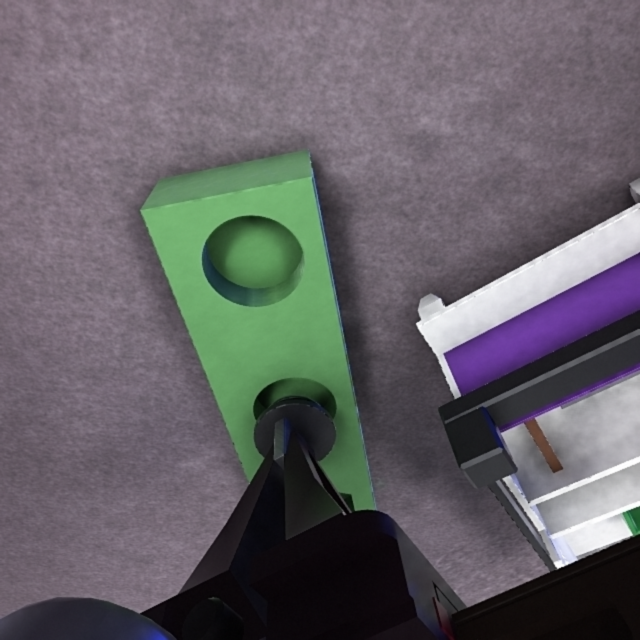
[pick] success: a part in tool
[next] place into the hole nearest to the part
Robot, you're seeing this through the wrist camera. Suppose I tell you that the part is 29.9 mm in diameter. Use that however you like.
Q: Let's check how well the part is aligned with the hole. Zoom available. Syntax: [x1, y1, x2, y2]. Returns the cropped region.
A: [220, 340, 360, 480]
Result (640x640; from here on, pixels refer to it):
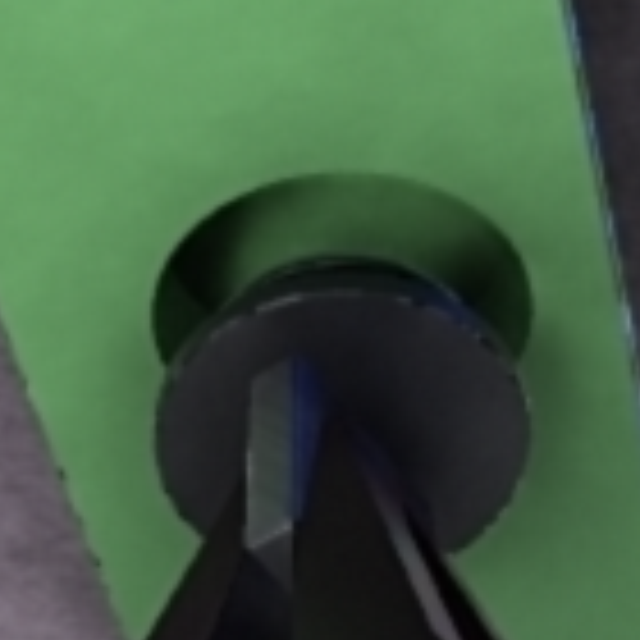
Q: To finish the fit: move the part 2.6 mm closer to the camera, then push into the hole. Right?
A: Not yet. Tilt the part's tail end 6 degrees farther from the camera, pivoting on its leading end. Then make that move, and guide it straight in.
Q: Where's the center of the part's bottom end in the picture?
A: (341, 350)
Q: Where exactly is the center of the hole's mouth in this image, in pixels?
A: (343, 318)
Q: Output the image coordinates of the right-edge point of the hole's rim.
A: (533, 311)
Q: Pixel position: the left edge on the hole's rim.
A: (151, 325)
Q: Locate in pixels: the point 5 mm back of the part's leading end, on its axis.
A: (342, 389)
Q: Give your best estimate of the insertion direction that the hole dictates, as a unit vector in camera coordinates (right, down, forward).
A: [-0.06, -0.55, 0.83]
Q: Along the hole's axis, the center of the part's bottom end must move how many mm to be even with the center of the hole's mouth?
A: 1.2 mm
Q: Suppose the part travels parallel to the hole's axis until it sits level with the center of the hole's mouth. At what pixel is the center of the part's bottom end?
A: (341, 340)
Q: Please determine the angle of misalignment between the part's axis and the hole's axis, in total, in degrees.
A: 6
